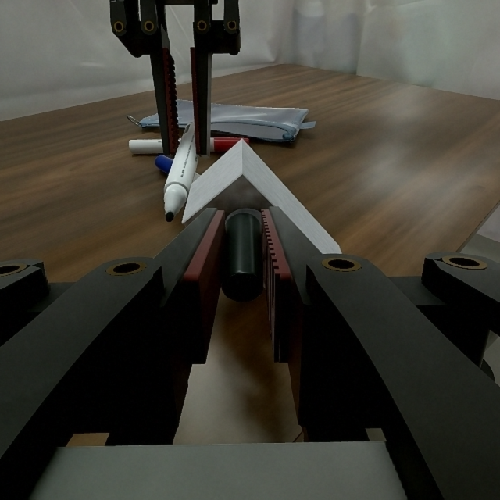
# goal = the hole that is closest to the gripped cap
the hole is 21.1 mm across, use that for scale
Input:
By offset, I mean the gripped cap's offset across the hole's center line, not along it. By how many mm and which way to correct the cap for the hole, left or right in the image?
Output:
1.5 mm right
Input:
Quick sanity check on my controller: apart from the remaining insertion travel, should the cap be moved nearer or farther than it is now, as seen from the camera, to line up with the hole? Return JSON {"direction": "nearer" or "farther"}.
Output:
{"direction": "farther"}
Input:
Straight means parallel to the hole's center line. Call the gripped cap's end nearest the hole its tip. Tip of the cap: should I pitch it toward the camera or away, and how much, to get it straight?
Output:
Toward, 2°
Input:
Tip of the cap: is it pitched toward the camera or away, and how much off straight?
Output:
Away, 2°
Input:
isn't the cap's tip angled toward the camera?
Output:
no
